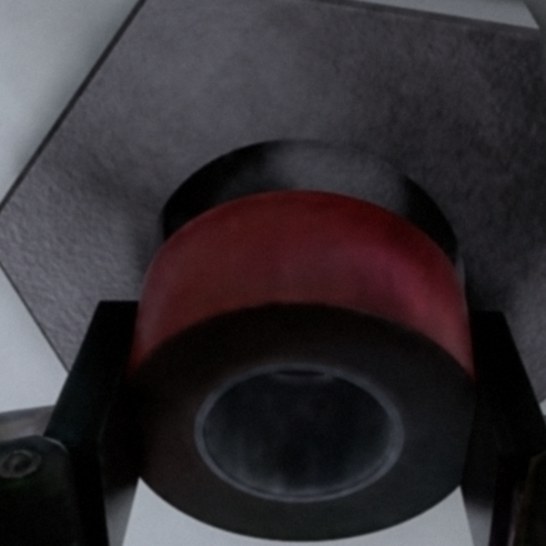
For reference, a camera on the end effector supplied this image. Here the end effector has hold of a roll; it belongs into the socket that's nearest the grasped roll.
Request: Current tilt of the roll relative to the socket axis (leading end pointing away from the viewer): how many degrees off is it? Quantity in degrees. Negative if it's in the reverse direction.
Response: -10
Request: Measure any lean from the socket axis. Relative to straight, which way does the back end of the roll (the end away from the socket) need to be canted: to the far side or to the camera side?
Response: Camera side
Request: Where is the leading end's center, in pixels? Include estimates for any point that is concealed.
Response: (303, 317)
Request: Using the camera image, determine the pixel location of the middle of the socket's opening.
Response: (304, 284)
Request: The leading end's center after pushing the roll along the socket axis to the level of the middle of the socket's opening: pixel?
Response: (307, 285)
